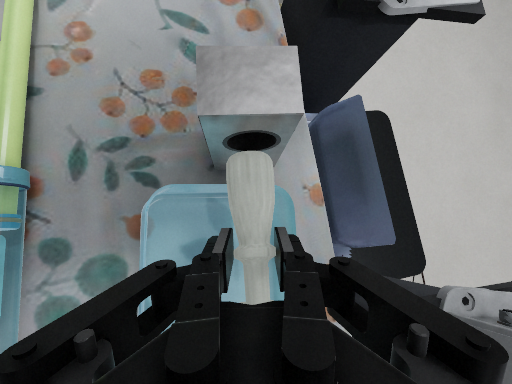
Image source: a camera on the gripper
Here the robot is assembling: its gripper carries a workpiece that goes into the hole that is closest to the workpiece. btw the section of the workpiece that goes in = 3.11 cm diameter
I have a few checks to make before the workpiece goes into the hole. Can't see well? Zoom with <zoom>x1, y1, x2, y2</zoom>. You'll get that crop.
<zoom>90, 20, 370, 300</zoom>
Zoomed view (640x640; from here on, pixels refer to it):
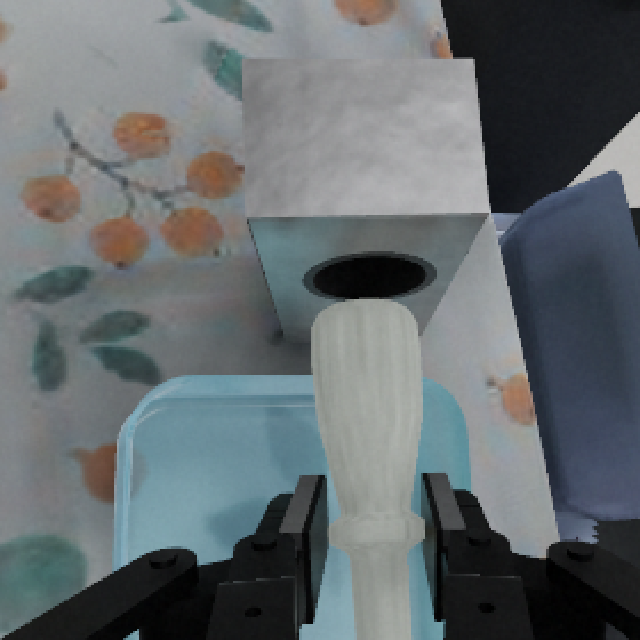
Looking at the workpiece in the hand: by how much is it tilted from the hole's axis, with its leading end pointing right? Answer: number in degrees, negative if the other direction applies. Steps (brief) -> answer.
Leading end at (363, 315)
50 mm back along its center line: (374, 489)
If it were straight, that would be at (374, 489)
The difference has a component of 0.2 px right
At about 3.67 px/mm, that's 0.2 / 3.67 = 0.1 mm
Its back end leans asin(0.1 / 50) = 0° that way
Answer: 0
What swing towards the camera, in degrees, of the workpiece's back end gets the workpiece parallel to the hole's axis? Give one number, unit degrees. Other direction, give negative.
-4
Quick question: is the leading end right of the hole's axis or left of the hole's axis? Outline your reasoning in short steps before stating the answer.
Leading end at (363, 315), hole at (369, 280)
Gap along the axis ≈ 10.7 mm
Pushed straight in, it lands at (361, 280)
Its miss has a component of 8.5 px left
Scale that way ≈ 3.41 px/mm
Offset = 8.5 / 3.41 = 2.5 mm
Answer: Left
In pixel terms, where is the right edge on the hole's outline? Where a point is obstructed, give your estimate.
(426, 276)
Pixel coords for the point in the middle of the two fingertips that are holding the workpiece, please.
(374, 516)
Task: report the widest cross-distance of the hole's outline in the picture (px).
113
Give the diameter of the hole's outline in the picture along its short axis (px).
42
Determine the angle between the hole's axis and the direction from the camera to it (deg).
69
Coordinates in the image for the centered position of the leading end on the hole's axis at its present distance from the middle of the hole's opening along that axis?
(372, 314)
